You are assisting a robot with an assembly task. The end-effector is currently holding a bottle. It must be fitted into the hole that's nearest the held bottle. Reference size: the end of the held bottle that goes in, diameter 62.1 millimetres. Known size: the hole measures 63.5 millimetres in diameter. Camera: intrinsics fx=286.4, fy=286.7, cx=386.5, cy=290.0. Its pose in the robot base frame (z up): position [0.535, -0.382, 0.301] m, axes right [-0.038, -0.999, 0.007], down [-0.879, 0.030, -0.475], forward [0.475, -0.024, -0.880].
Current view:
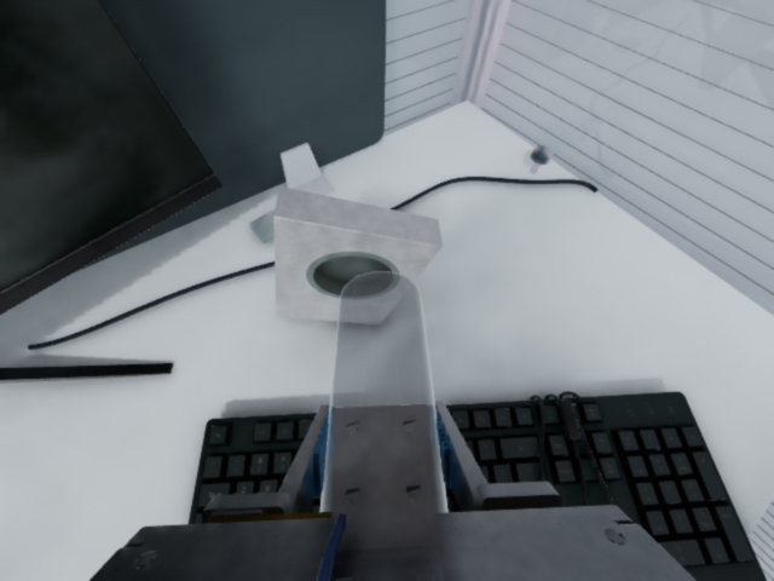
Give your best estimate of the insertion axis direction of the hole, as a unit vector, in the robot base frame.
[1.00, 0.00, 0.00]

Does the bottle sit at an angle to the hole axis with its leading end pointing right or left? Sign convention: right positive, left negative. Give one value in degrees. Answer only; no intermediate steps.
1

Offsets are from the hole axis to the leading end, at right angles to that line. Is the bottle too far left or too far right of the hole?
right

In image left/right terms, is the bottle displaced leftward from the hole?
No

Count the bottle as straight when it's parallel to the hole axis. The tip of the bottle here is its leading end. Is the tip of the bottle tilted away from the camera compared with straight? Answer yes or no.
yes

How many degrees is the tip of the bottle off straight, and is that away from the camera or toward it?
9°, away from the camera

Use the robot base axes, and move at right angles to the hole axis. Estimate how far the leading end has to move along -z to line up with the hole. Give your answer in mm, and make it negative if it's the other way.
-0.8

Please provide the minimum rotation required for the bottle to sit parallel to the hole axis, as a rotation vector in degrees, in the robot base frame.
[0, -9, 1]

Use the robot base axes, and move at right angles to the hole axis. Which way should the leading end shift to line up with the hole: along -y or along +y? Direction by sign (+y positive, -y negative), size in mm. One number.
21.3

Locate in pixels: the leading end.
[380, 294]

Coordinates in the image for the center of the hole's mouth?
[353, 278]

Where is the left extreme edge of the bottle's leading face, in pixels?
[343, 293]

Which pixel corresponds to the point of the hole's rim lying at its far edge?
[355, 297]

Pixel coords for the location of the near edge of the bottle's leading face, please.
[382, 269]

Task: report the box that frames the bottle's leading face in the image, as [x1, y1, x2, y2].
[344, 269, 417, 313]

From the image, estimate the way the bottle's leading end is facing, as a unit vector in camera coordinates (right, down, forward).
[-0.02, -0.80, 0.61]

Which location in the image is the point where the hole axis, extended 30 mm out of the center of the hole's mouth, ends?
[353, 313]

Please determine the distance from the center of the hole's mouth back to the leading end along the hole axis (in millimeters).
14.0

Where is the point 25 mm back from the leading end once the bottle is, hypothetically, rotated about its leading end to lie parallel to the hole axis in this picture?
[381, 323]

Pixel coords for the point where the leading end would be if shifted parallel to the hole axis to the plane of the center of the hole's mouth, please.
[380, 278]
